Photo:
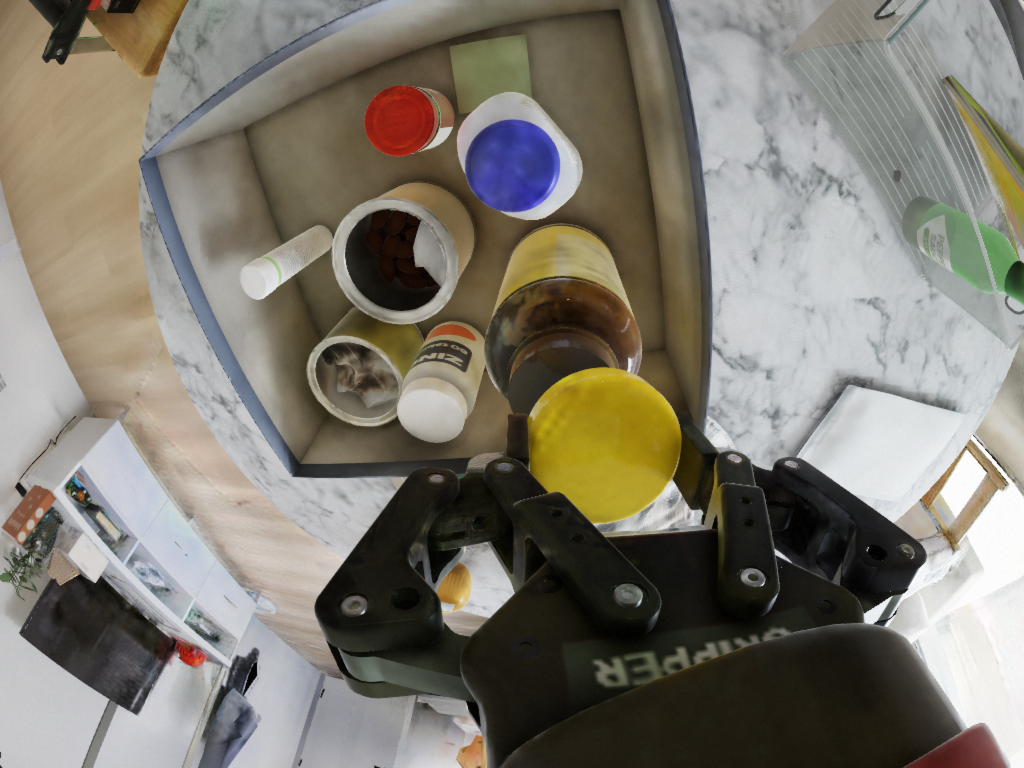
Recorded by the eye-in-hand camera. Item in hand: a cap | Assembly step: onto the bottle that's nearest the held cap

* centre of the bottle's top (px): (563, 397)
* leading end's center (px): (598, 441)
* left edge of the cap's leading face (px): (522, 447)
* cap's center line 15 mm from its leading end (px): (605, 457)
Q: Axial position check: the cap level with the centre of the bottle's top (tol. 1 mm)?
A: no
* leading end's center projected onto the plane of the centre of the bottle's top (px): (593, 388)
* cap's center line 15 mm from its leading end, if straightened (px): (601, 469)
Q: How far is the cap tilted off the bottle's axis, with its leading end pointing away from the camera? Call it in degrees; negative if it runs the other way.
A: 19.8
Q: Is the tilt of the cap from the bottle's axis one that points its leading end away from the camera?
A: yes
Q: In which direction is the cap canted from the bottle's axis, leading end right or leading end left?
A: left
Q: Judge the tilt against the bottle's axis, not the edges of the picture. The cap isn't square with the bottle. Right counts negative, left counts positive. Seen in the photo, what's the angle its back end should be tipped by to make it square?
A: 6.5°
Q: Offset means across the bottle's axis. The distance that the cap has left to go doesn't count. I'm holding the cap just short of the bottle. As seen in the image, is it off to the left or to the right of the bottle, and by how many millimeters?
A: To the right, 13.4 mm
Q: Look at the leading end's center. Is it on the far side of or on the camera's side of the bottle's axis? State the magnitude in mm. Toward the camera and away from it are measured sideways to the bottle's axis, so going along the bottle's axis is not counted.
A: camera's side, 3.7 mm
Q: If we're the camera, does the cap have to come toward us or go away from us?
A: away from us
